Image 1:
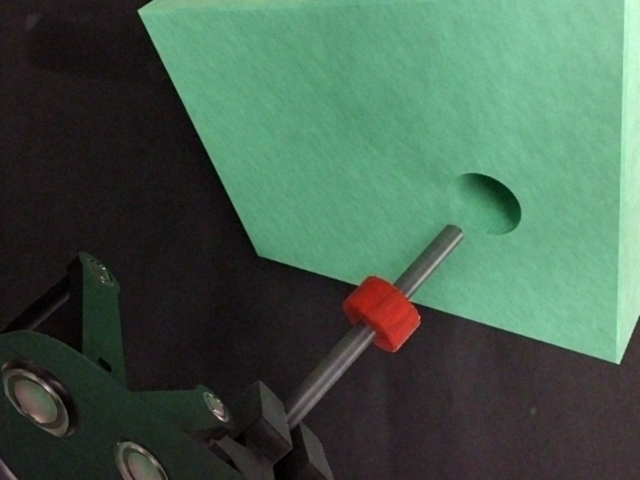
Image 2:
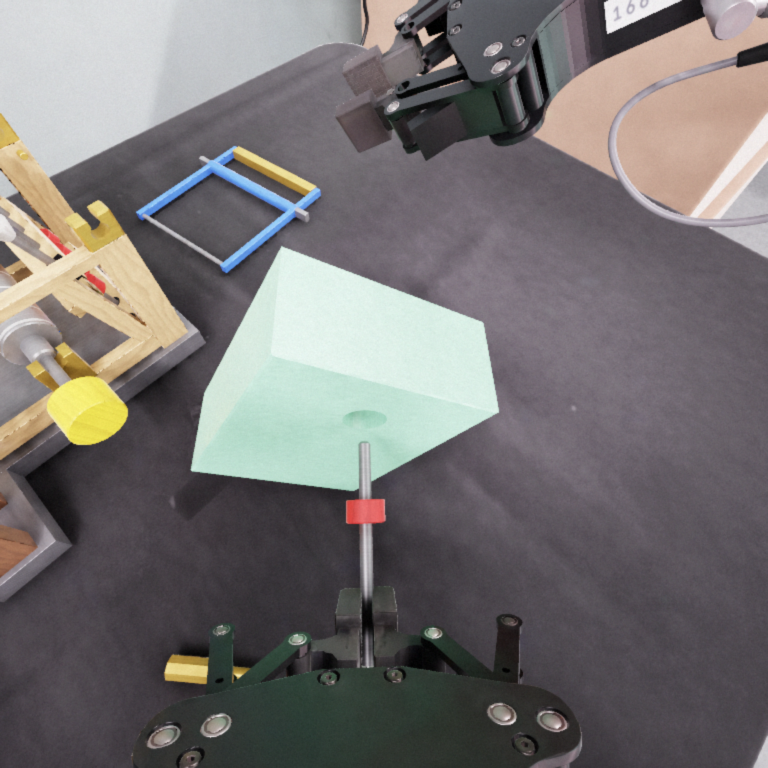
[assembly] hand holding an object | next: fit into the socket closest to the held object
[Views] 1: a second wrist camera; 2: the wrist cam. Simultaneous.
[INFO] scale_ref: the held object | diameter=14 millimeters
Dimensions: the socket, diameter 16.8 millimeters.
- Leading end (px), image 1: (457, 229)
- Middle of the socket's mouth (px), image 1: (483, 204)
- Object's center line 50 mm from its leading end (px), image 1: (294, 409)
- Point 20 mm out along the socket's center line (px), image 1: (440, 267)
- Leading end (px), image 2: (364, 441)
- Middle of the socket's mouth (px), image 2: (364, 419)
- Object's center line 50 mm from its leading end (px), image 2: (366, 586)
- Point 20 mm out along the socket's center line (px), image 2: (365, 471)
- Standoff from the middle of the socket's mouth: 7.6 mm
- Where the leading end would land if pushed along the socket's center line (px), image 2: (363, 422)
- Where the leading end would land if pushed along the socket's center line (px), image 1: (472, 207)
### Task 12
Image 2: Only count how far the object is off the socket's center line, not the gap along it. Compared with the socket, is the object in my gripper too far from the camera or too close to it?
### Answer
It's too far from the camera.
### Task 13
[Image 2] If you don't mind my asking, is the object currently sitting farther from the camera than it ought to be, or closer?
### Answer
farther
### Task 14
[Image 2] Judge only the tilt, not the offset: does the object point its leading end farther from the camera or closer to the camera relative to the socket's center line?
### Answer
Closer
